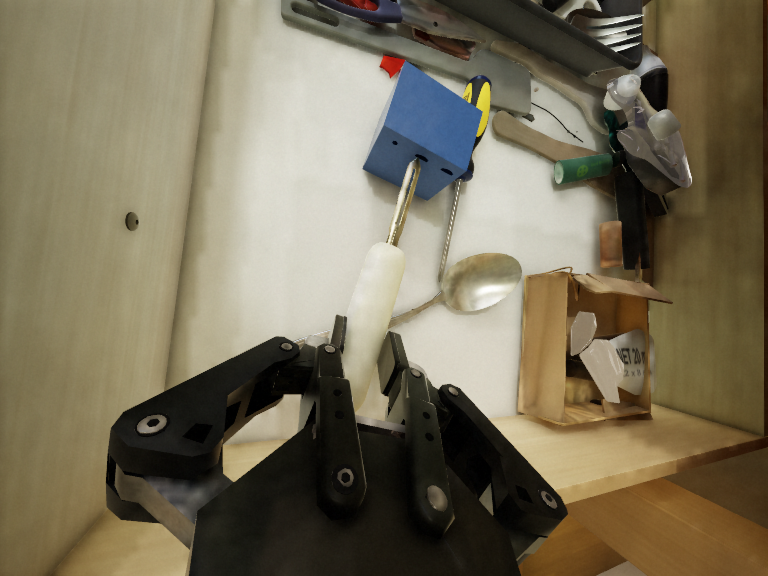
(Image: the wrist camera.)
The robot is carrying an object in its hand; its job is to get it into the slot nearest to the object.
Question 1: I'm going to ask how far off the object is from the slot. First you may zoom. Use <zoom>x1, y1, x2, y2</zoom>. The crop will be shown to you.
<zoom>360, 100, 460, 200</zoom>
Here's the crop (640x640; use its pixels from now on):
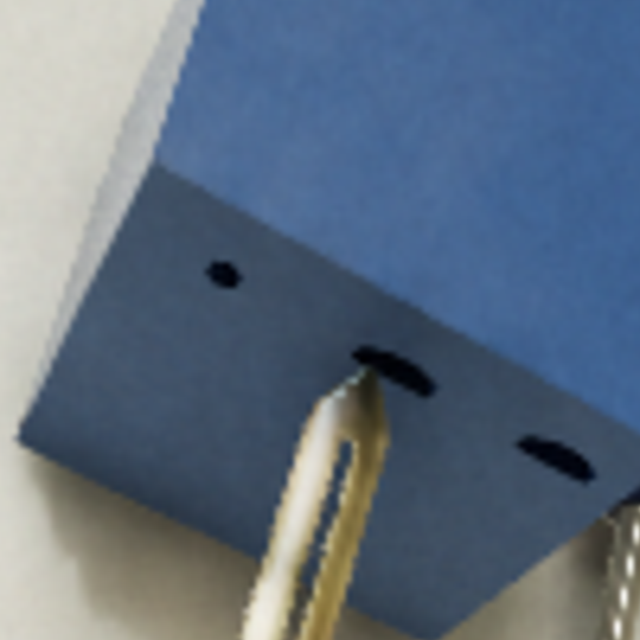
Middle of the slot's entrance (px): (397, 369)
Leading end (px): (371, 367)
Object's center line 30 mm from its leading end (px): (295, 606)
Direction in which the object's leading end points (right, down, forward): [0.30, -0.95, 0.13]
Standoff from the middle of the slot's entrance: 1.9 mm
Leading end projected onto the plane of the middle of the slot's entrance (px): (376, 353)
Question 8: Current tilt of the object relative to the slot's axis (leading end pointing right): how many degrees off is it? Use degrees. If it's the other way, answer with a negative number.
1
